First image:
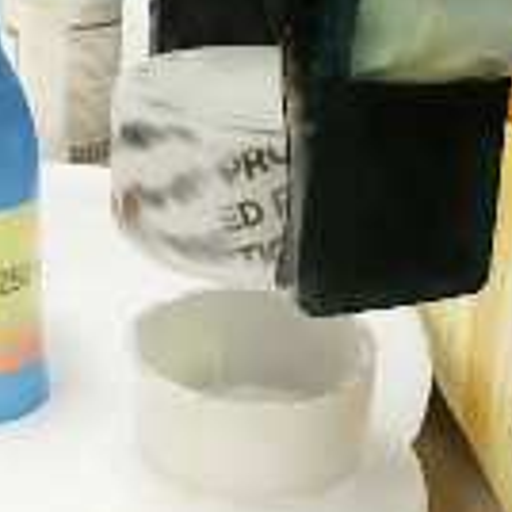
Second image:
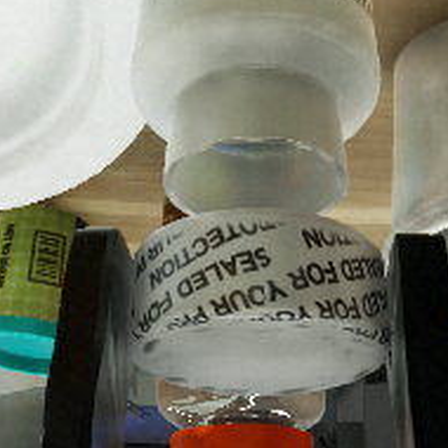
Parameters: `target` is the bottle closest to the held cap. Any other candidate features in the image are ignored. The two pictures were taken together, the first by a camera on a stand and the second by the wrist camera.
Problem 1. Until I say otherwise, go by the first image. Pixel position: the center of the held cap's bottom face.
(272,225)
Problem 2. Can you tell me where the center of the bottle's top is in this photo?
(251,338)
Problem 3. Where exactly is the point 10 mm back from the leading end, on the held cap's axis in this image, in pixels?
(277,143)
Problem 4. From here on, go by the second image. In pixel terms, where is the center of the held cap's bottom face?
(258,262)
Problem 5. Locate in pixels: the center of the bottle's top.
(255,188)
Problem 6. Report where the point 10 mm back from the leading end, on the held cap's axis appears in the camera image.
(259,321)
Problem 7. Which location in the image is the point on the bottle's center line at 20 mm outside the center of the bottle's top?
(257,297)
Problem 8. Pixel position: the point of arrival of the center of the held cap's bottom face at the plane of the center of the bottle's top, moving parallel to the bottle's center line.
(258,181)
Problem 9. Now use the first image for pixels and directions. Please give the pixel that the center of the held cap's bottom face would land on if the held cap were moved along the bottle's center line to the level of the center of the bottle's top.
(268,337)
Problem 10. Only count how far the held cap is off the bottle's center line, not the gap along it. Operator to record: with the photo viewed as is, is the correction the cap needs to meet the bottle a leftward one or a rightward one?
Leftward
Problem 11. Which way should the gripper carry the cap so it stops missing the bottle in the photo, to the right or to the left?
It should carry it to the left.
